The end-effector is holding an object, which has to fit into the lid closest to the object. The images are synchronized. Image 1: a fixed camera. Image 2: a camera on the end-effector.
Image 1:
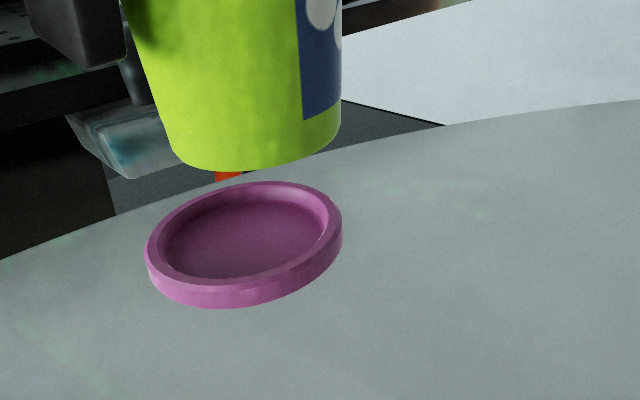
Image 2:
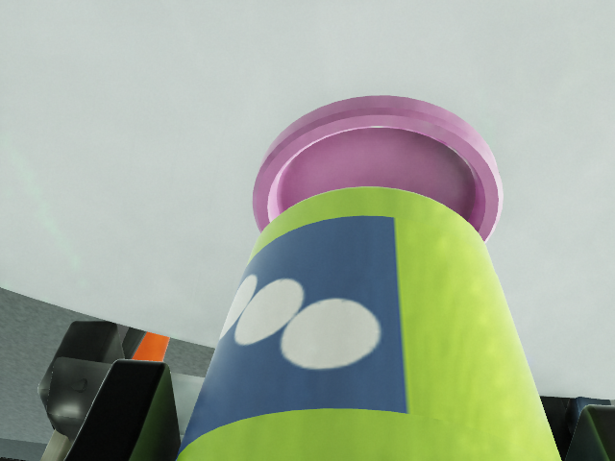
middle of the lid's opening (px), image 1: (243,225)
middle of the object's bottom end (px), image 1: (258,135)
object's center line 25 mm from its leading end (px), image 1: (240,15)
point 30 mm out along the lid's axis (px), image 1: (223,109)
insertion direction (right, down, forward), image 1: [0.09, 0.88, 0.47]
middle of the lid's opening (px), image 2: (373,214)
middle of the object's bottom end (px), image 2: (366,271)
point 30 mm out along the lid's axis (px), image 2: (367,332)
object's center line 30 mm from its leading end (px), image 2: (355,449)
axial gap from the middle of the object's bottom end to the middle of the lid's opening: 26 mm
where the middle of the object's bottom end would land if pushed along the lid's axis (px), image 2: (372,173)
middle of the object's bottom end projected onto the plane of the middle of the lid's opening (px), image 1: (273,237)
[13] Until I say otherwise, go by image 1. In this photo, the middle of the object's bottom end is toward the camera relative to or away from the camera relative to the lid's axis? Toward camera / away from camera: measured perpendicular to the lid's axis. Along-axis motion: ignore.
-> toward
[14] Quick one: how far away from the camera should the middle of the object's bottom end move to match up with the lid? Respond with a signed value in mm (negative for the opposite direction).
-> 8
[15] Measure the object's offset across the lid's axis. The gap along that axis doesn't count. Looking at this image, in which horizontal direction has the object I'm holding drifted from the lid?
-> To the right.
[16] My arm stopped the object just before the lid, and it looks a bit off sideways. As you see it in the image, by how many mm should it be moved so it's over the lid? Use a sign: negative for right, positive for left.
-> +7 mm
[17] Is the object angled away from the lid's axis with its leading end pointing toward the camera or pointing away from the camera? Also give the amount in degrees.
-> 0°
